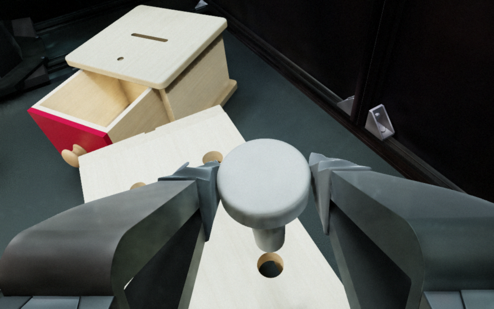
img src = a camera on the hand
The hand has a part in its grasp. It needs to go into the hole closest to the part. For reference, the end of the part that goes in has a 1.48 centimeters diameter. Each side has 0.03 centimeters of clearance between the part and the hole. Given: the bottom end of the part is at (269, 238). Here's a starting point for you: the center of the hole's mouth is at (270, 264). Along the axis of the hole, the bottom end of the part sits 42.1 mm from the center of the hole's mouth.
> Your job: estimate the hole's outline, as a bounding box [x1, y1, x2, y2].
[257, 252, 283, 277]

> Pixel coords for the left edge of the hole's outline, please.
(257, 265)

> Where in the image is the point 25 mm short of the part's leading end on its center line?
(267, 213)

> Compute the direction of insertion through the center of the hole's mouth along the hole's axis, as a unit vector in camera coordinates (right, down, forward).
[0.09, 0.66, 0.75]

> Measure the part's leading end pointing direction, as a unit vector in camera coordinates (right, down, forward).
[0.10, 0.62, 0.78]

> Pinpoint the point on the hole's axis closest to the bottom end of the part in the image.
(267, 229)

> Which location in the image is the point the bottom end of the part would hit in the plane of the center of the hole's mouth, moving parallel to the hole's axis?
(272, 272)

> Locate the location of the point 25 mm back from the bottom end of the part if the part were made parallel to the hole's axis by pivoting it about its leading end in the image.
(267, 210)

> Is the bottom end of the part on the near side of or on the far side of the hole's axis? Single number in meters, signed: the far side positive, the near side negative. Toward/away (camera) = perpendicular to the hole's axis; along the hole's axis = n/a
-0.0049

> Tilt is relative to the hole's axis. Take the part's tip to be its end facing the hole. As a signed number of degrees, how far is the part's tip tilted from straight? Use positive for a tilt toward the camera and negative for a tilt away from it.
-3°

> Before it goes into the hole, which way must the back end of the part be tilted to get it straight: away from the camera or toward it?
The back end must be tilted 3° away from the camera.

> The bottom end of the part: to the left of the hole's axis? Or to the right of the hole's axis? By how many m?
0.0008 m right
